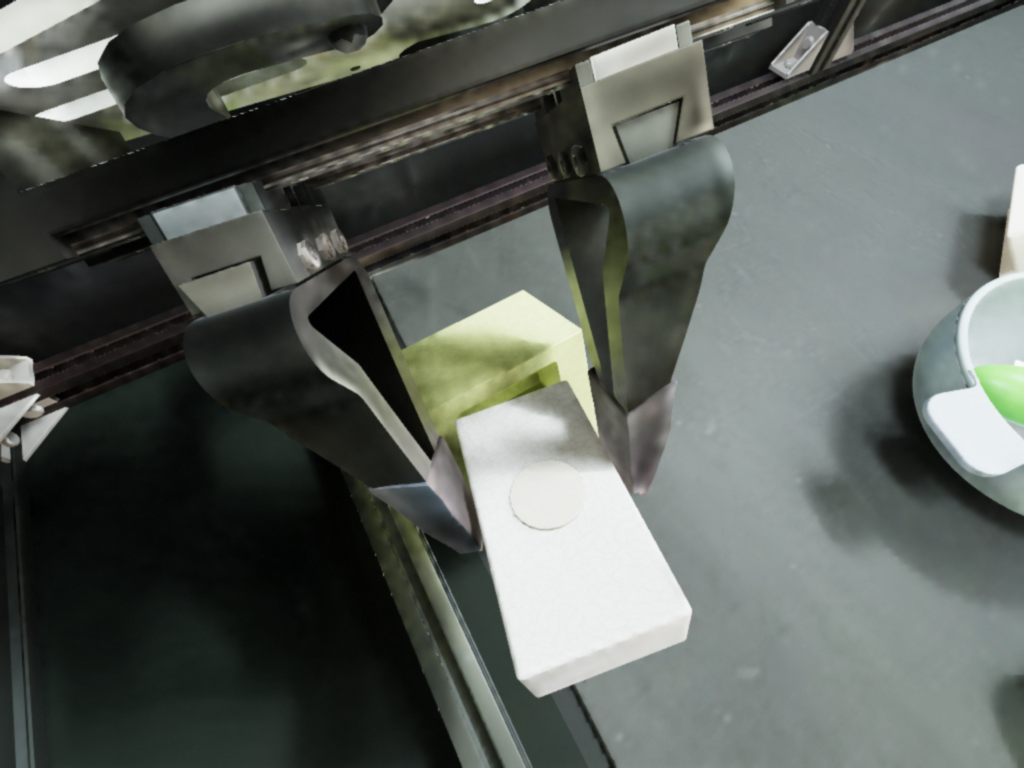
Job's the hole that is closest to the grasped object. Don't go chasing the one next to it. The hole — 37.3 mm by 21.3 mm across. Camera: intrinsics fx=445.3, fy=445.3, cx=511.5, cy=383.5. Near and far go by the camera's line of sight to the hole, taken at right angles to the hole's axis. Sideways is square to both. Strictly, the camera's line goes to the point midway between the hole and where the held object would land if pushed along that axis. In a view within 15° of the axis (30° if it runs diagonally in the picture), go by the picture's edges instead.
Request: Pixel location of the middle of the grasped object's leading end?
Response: [517, 419]
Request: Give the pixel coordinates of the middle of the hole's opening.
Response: [515, 410]
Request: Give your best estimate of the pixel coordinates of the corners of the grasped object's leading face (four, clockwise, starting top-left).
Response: [453, 419], [566, 377], [574, 419], [472, 457]
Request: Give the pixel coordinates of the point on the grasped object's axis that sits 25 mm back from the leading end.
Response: [542, 483]
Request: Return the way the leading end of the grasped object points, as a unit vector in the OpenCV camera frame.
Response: [-0.26, -0.65, 0.71]
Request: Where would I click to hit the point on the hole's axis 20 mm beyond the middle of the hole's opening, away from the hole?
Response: [547, 446]
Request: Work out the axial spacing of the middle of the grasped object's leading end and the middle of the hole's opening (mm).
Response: 6.0
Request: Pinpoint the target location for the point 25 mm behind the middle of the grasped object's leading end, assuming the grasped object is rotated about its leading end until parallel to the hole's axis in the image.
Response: [561, 468]
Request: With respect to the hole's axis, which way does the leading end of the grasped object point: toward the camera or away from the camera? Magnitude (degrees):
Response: 1.0 degrees toward
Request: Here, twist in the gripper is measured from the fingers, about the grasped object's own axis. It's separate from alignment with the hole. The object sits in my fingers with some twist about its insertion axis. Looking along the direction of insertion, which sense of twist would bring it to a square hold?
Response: Counterclockwise
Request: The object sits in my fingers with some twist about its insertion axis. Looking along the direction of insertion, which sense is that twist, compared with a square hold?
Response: Clockwise
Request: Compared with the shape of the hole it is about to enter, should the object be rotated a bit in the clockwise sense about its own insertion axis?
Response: Yes
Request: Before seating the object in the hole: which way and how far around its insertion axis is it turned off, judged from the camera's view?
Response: counterclockwise 1.5°
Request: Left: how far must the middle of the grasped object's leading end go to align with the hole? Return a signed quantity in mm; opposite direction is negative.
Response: -1.2
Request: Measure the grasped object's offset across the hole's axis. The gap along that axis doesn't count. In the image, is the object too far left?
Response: Yes
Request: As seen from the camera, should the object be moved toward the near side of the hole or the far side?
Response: far
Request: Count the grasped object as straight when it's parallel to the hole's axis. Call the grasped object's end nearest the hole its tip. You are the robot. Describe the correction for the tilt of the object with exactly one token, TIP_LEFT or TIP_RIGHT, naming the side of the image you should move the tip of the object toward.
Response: TIP_LEFT
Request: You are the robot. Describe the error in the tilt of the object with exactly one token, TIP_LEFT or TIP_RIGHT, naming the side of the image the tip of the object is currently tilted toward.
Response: TIP_RIGHT
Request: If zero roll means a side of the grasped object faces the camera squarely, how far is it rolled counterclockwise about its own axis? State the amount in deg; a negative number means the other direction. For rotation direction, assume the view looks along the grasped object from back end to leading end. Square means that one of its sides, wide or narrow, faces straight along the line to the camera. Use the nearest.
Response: -1.6
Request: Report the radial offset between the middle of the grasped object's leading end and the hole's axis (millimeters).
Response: 2.9
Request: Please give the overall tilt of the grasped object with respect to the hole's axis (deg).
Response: 15.4
